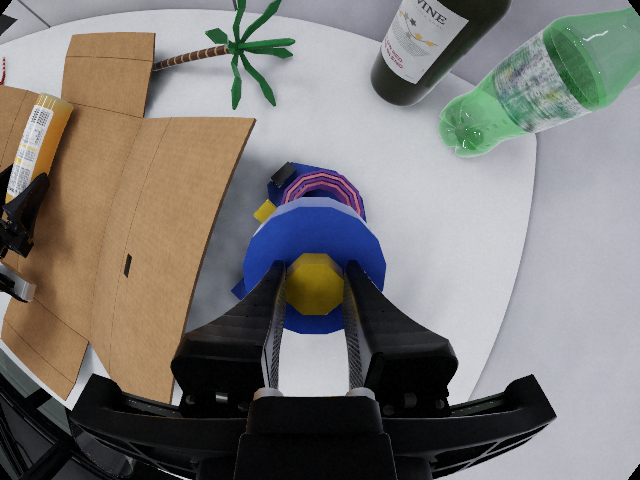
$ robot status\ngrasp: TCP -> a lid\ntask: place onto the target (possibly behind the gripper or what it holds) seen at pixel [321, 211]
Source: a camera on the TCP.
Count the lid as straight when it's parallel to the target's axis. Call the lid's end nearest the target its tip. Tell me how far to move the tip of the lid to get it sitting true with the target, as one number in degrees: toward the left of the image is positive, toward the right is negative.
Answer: 3°

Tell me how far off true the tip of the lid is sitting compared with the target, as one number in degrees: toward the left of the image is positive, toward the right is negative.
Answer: -3°

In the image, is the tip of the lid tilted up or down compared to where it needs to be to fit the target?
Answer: up

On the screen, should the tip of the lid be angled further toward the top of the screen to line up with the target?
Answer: No

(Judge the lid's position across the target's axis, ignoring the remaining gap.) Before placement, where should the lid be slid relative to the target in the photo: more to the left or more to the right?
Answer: It should be slid more to the right.

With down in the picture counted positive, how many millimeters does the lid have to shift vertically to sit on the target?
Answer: -29.3 mm

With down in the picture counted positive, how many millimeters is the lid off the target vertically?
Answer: 29.3 mm
